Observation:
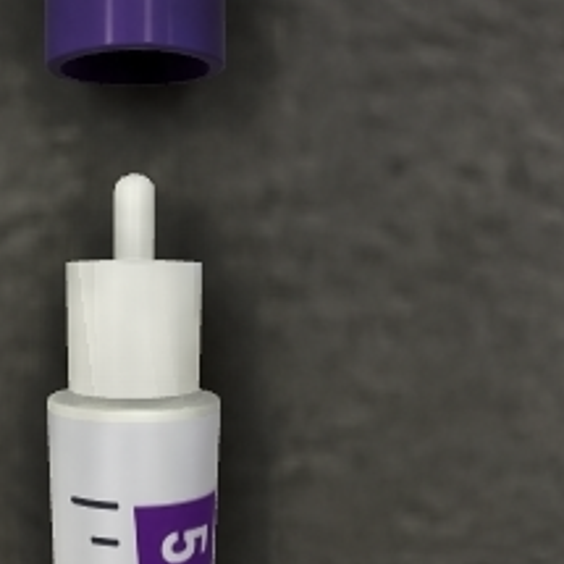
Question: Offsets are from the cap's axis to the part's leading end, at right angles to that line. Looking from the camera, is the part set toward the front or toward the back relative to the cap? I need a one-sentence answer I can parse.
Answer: It is set toward the front.

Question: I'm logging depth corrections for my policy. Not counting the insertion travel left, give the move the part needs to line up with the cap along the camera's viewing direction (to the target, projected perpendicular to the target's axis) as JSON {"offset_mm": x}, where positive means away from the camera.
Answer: {"offset_mm": 2}

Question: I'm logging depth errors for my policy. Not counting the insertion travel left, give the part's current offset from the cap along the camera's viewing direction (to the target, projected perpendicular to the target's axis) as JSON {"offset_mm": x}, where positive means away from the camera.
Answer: {"offset_mm": -2}

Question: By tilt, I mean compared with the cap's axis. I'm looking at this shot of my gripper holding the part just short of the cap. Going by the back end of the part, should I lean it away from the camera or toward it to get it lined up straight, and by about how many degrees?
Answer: Away from the camera, 2°

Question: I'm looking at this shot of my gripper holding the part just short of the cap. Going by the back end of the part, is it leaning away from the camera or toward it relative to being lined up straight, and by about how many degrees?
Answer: Toward the camera, 2°
